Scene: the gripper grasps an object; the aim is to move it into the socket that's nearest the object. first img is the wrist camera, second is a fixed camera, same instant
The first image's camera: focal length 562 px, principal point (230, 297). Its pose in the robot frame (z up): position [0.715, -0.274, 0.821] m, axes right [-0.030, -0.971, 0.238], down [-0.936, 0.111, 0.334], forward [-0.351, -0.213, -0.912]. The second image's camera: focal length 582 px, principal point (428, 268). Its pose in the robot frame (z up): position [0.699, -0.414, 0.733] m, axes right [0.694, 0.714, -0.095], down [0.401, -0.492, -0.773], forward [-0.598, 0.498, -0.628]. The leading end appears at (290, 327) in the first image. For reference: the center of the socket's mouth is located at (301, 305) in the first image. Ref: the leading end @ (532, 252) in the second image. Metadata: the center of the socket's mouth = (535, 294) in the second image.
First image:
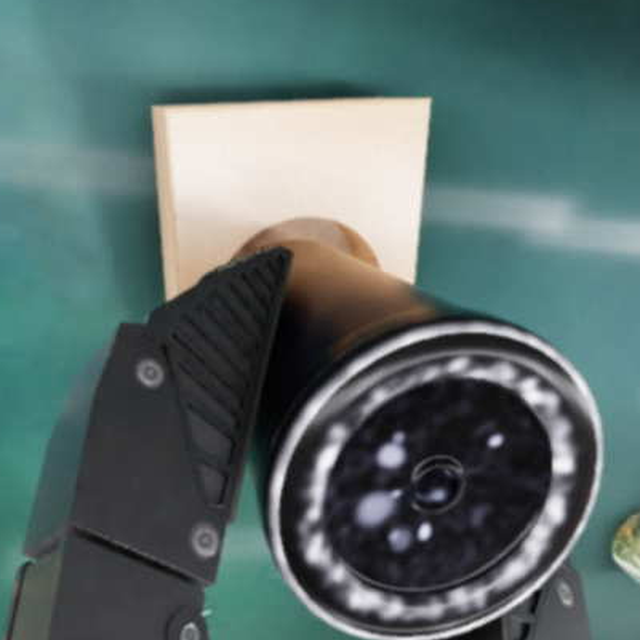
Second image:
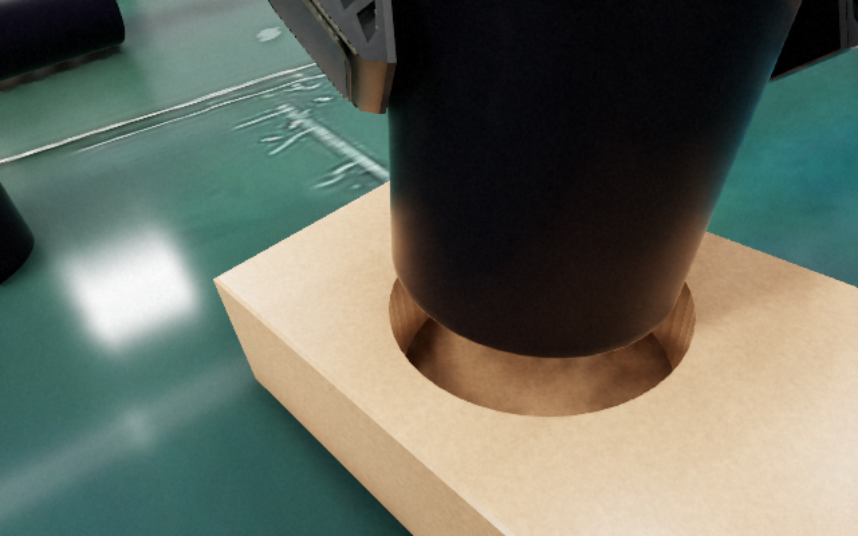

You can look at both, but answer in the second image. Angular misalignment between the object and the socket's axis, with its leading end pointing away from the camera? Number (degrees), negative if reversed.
0
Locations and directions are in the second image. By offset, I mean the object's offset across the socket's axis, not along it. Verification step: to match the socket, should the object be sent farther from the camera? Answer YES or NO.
NO
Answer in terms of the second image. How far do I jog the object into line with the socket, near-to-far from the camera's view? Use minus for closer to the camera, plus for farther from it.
-7.8 mm
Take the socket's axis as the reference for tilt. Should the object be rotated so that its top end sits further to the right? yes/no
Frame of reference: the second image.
no
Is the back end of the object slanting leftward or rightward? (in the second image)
It slants rightward.
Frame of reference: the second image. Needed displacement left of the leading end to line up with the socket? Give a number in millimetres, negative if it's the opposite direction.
-0.9
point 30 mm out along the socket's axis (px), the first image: (336, 340)
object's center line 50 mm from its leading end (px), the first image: (343, 385)
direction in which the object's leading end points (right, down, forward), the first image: [-0.17, -0.24, 0.95]
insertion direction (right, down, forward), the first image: [-0.24, -0.33, 0.91]
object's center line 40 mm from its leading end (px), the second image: (564, 71)
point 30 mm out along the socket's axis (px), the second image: (538, 169)
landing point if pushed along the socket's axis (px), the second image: (531, 270)
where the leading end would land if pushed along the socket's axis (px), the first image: (285, 321)
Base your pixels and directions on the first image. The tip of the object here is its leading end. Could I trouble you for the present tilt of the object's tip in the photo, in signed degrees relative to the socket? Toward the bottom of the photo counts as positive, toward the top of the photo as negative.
+6°
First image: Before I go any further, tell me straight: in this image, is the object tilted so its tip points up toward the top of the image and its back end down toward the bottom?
No
